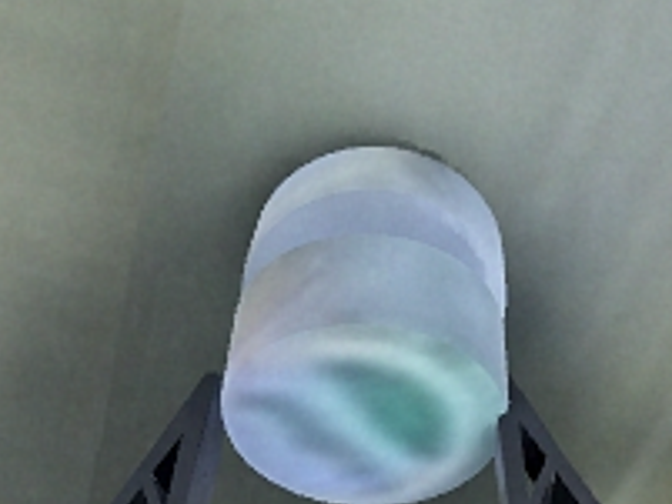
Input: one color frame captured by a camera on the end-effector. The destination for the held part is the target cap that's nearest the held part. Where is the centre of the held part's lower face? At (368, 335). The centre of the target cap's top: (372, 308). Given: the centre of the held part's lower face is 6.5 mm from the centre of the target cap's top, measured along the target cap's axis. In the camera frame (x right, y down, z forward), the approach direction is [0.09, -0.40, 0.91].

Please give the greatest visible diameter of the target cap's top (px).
262 px

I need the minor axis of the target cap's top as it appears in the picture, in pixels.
219 px

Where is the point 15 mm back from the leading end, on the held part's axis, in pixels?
(363, 428)

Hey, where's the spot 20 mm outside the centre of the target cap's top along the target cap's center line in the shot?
(361, 405)

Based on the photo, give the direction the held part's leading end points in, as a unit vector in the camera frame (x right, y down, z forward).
[0.06, -0.56, 0.83]

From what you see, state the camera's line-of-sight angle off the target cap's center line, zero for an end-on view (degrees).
33 degrees

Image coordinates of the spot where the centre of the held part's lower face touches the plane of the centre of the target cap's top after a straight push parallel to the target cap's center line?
(371, 306)

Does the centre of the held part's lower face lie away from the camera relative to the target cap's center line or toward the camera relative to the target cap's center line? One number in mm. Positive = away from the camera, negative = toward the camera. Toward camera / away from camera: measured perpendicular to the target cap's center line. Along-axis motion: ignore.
-0.3

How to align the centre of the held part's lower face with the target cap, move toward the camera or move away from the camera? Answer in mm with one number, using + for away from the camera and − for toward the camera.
0.3

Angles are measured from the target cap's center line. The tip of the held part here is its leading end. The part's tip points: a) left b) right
a

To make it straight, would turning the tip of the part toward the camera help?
No

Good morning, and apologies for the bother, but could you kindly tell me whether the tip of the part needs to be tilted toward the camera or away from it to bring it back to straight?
Away
